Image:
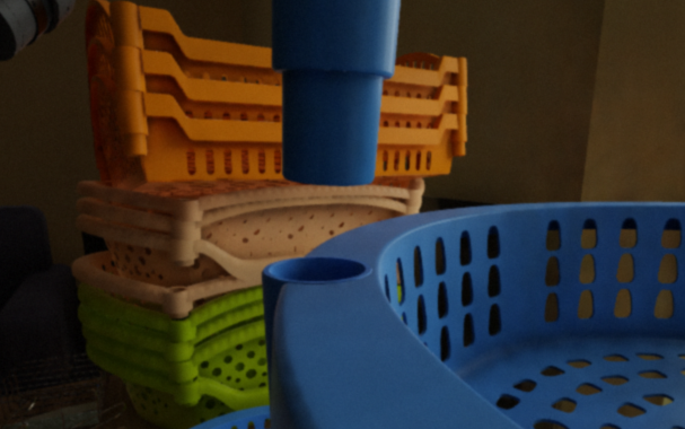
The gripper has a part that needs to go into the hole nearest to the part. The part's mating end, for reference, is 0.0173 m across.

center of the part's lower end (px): (328, 179)
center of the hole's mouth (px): (317, 268)
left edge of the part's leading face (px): (281, 176)
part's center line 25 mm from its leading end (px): (334, 30)
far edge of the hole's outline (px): (318, 257)
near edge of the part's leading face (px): (328, 186)
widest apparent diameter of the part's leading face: 92 px
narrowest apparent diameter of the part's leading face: 13 px
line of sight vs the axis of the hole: 75.9°
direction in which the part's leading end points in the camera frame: [-0.05, 0.95, 0.31]
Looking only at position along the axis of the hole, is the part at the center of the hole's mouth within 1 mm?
no
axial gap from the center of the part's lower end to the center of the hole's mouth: 18.4 mm
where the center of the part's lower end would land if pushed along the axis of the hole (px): (328, 274)
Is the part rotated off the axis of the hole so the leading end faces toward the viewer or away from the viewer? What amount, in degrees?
away, 5.1°
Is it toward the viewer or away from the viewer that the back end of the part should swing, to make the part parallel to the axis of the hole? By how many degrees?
away, 5.1°
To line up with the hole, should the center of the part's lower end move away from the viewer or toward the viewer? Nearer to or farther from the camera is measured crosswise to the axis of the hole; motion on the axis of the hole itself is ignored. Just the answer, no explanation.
away
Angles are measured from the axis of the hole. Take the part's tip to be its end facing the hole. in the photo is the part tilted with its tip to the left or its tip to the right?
left
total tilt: 6.0°
